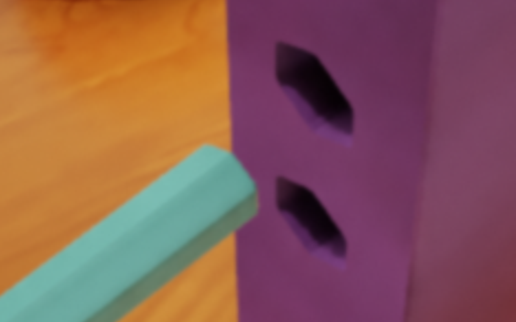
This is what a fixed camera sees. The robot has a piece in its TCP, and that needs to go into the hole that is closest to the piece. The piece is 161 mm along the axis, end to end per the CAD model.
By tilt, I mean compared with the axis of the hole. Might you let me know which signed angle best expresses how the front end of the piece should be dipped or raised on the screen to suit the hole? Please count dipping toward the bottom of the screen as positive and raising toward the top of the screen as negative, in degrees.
+1.9°
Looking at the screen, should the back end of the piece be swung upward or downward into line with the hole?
upward
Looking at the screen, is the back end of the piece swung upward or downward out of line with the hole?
downward
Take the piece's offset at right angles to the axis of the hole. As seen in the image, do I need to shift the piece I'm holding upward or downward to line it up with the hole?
upward
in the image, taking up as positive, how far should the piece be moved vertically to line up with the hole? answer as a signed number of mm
+2.2 mm
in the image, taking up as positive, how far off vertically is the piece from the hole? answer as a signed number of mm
-2.2 mm
